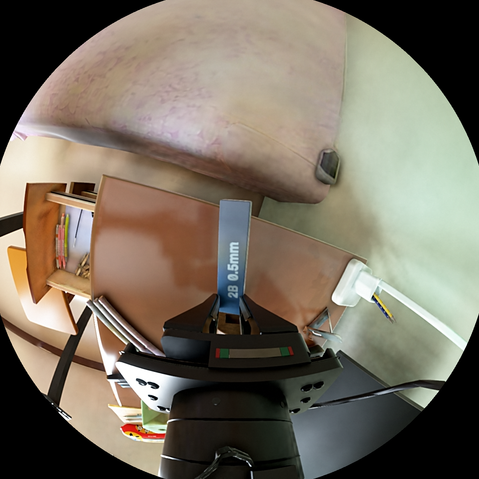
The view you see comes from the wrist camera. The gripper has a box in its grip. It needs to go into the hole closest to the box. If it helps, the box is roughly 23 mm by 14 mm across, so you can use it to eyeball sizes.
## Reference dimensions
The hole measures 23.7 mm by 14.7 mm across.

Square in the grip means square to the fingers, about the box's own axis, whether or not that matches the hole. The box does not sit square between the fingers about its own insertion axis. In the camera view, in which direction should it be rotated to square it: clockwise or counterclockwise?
Counterclockwise
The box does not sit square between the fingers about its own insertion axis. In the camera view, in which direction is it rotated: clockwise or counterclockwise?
Clockwise
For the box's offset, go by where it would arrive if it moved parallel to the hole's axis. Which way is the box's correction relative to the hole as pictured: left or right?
Right
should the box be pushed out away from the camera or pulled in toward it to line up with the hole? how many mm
pushed out away from the camera, 4.3 mm
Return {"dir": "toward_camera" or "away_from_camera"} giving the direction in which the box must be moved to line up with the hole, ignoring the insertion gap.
{"dir": "away_from_camera"}
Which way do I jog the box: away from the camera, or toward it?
away
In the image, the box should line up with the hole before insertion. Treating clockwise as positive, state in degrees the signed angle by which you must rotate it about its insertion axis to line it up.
-8°
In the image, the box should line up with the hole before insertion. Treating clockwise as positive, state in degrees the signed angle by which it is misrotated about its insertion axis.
+8°
